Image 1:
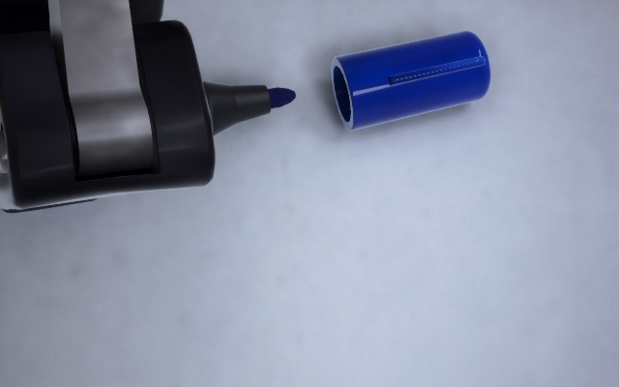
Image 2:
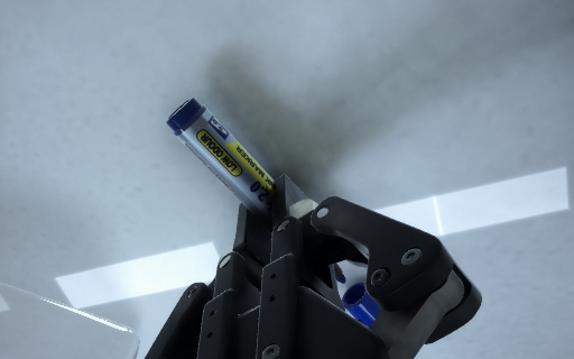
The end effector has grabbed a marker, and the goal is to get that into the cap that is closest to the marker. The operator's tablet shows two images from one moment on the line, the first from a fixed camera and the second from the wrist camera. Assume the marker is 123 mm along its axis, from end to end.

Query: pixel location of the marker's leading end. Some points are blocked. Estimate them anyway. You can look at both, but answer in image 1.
x=295, y=94
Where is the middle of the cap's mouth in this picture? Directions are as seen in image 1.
x=342, y=94
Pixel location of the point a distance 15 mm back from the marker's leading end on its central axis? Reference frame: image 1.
x=233, y=104
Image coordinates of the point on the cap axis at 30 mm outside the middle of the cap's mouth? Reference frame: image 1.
x=217, y=121
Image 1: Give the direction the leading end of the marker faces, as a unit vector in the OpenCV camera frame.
[0.95, -0.18, 0.24]
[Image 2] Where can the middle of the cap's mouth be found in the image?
x=354, y=294
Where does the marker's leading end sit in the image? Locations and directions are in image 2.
x=345, y=282
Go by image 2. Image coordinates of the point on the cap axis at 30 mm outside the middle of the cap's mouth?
x=321, y=257
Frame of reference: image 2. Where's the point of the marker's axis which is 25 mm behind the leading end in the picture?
x=316, y=253
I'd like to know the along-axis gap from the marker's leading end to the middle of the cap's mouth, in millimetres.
11
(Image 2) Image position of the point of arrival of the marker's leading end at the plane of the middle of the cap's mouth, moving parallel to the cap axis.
x=357, y=295
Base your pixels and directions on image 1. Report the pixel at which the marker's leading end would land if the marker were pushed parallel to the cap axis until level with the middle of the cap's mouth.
x=341, y=84
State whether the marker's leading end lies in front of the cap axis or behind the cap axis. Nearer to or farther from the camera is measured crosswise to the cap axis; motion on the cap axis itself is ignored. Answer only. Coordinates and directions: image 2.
in front
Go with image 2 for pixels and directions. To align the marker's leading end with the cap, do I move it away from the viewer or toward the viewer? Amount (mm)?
2 mm away
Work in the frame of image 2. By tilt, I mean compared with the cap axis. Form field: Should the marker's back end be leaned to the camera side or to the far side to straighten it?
The back end should be leaned 4° to the far side.
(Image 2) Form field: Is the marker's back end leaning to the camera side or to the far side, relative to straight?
The back end leans 4° to the camera side.
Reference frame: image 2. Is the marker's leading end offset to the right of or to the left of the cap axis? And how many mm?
0 mm
